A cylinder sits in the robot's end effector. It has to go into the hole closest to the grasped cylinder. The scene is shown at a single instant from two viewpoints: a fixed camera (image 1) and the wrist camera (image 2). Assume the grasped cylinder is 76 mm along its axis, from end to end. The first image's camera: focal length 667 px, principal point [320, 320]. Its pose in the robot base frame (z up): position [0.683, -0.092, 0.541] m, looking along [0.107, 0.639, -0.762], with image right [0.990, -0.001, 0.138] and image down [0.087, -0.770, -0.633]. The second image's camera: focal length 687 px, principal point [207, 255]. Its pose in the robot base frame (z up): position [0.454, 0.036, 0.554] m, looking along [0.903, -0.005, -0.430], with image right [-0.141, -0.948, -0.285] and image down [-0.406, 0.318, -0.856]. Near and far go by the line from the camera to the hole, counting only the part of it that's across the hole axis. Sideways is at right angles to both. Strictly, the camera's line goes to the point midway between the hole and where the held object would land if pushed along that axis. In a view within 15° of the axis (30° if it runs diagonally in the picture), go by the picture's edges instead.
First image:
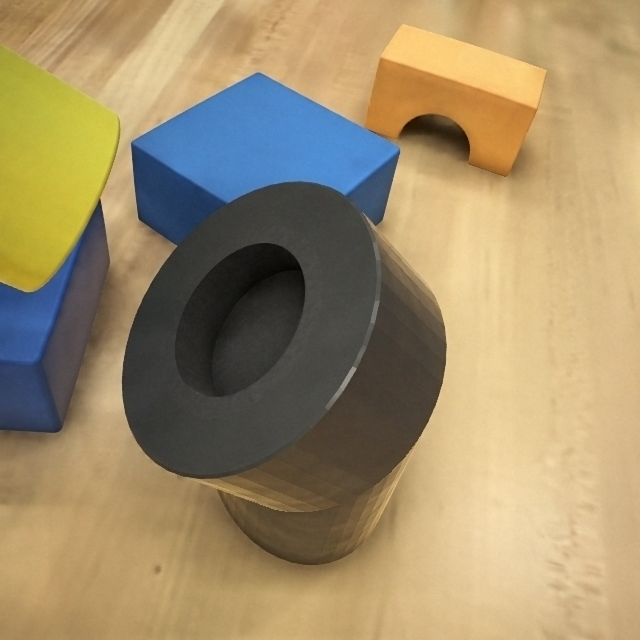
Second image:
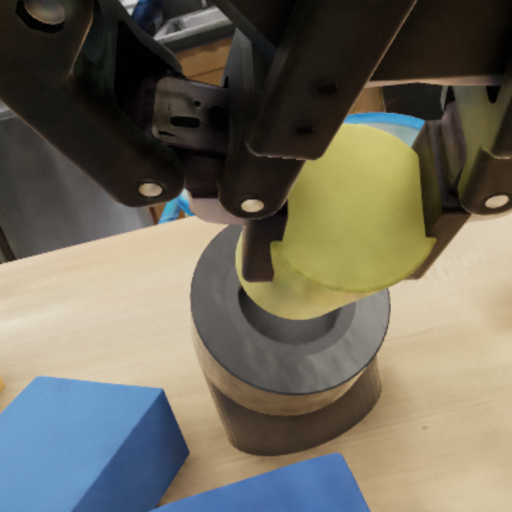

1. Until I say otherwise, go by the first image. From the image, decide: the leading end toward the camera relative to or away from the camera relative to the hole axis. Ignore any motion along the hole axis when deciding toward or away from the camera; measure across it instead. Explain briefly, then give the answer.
The first image: leading end at [71, 202], hole at [236, 316]
The second image: leading end at [295, 261], hole at [290, 295]
Let g be the gap along the axis, d the offset away from the first image's camera, and s the offset downward in the first image
s ≈ -0.5 mm
In the first image it looks 39.0 mm out along the axis: 0.75 g + 0.66 d = 39.0
In the second image it looks 11.0 mm out along the axis: 0.39 g - 0.91 d - 0.16 s = 11.0
Solving: g = 45.4 mm, d = 7.5 mm
Answer: away
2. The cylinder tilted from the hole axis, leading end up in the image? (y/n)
yes
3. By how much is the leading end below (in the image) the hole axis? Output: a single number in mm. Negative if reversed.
-0.5
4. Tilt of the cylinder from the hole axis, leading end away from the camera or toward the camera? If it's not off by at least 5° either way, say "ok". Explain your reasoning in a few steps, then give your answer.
Leading end at [71, 202]
10 mm back along its center line: [21, 177]
If it were straight, that would be at [27, 172]
The difference has a component of 4.7 px away from the camera
At about 2.16 px/mm, that's 4.7 / 2.16 = 2.2 mm
Its back end leans asin(2.2 / 10) = 13° that way, so its leading end points toward the camera
Answer: toward
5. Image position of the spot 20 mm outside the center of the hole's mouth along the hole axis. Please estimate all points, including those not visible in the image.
[178, 277]
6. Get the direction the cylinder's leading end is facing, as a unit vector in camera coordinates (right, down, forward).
[0.73, 0.37, 0.57]
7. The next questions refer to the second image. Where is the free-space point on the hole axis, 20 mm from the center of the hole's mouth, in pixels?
[297, 274]
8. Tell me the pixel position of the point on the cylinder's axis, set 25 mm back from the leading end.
[309, 246]
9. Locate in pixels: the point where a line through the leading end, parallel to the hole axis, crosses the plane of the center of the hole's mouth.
[280, 310]
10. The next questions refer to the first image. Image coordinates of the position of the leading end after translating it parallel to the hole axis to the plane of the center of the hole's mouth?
[221, 303]
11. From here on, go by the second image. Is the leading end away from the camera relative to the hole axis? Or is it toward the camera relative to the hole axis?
toward
